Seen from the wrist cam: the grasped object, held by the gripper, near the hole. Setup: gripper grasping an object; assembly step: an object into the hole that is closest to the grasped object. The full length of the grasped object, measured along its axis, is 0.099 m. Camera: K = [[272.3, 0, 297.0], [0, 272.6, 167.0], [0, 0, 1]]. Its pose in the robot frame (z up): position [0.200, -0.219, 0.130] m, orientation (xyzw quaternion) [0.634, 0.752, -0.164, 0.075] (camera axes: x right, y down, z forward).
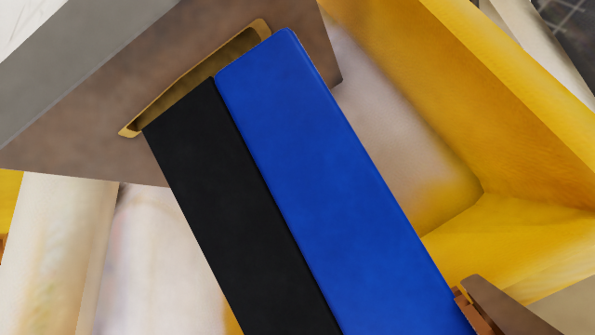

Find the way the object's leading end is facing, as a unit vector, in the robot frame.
[-0.77, -0.61, 0.16]
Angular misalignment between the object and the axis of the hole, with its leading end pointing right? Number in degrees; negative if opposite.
-3
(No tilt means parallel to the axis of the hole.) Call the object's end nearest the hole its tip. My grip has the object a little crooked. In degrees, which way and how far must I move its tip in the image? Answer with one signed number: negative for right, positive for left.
-3°
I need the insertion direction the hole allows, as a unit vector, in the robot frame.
[-0.78, -0.63, 0.00]
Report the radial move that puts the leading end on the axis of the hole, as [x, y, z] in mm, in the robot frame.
[5.6, -6.9, -6.2]
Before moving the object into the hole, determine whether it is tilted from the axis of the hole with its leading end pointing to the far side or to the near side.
near side
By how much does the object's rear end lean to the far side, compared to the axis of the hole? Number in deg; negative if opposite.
9
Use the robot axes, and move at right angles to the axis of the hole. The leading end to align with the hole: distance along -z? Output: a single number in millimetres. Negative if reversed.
6
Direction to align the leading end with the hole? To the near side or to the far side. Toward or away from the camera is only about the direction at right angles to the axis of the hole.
far side
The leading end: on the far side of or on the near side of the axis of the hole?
near side
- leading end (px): [209, 81]
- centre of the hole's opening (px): [188, 84]
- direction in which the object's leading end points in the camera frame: [-0.48, -0.87, 0.13]
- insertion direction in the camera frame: [-0.44, -0.85, 0.29]
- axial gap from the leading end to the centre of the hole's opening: 9 mm
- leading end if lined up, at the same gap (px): [199, 109]
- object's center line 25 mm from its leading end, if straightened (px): [248, 164]
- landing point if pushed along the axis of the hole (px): [197, 55]
